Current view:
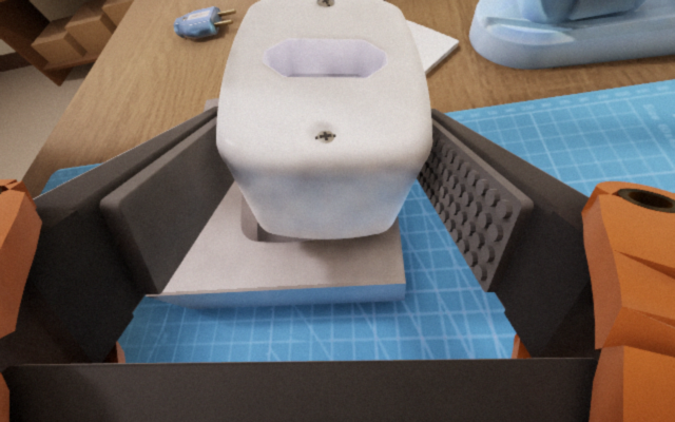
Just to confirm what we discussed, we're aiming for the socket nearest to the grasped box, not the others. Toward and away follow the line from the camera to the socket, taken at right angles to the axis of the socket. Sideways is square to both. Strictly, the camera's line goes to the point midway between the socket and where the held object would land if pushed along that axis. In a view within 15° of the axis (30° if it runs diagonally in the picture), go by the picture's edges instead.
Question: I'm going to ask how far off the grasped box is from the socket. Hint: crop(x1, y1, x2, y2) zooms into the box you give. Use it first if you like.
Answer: crop(170, 20, 500, 350)
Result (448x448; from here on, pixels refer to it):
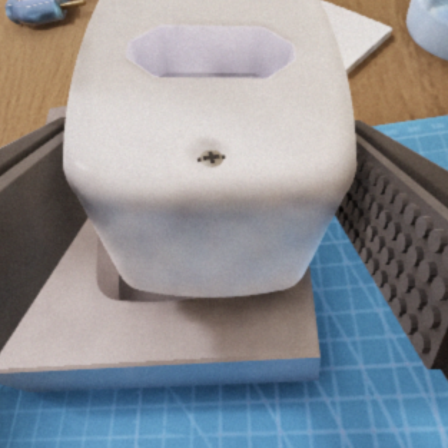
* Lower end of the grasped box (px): (212,187)
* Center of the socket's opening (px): (180,197)
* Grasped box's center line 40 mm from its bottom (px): (211,79)
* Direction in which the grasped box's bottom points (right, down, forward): [-0.03, 0.49, 0.87]
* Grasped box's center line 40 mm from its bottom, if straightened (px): (176,83)
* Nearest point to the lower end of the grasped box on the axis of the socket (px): (171,177)
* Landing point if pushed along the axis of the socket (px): (219,207)

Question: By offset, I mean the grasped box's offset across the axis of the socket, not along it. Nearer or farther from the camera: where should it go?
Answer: farther

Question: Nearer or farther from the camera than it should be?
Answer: nearer

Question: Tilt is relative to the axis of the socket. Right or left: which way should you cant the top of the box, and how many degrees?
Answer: Left, 12 degrees
